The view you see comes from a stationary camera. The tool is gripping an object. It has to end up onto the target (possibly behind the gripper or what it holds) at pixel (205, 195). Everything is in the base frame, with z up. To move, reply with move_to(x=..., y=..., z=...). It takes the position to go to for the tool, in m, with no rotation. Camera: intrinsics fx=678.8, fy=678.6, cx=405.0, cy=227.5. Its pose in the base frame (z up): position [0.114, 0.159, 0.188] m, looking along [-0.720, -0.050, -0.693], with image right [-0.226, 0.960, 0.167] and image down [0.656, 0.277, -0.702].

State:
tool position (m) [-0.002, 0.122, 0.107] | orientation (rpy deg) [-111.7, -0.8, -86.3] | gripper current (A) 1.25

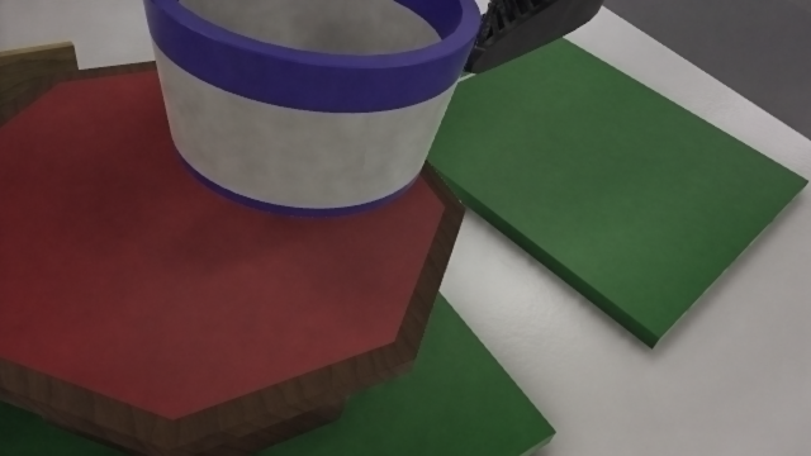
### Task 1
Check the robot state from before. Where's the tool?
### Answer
[-0.002, 0.122, 0.107]
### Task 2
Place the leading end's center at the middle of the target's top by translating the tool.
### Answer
move_to(x=-0.002, y=0.096, z=0.079)
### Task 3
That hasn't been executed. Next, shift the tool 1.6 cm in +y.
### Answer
move_to(x=-0.002, y=0.138, z=0.107)
